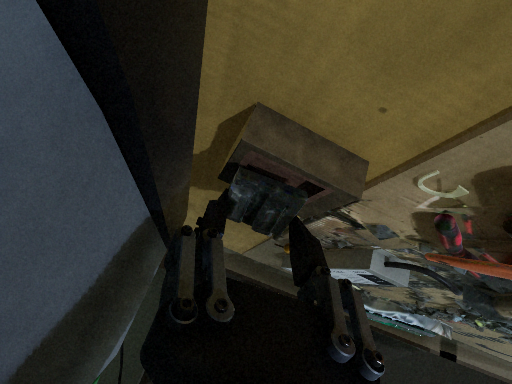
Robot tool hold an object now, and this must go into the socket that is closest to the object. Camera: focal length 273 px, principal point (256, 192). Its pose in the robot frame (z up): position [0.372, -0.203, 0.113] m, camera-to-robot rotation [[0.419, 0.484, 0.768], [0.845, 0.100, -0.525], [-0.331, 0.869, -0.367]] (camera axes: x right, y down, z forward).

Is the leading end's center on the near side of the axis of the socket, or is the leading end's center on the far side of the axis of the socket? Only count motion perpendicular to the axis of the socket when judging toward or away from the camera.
far side
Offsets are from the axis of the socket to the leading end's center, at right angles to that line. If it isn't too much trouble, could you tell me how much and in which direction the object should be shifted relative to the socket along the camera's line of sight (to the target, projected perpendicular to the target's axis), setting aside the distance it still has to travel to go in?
8 mm toward the camera
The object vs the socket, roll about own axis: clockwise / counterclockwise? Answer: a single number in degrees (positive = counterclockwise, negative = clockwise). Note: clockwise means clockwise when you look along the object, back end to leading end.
1
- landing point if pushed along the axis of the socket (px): (267, 182)
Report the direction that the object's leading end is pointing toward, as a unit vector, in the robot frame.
[0.31, -0.43, -0.85]
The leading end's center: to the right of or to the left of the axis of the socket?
left
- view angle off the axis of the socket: 65°
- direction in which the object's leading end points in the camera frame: [0.05, -0.63, 0.78]
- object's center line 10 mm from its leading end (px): (260, 207)
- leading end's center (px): (261, 198)
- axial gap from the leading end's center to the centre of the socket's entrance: 14 mm
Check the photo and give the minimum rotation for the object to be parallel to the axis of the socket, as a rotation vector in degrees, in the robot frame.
[26, 19, 0]
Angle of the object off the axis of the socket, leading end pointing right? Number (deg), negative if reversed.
-11
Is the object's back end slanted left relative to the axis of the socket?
no
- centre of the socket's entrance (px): (278, 182)
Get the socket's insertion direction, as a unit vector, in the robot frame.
[0.00, 0.00, -1.00]
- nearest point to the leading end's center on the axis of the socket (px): (273, 198)
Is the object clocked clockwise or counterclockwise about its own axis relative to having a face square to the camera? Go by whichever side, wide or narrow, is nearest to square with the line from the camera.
clockwise
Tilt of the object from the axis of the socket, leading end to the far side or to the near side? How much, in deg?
far side, 30°
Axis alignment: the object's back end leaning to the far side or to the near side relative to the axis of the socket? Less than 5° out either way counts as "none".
near side
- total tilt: 32°
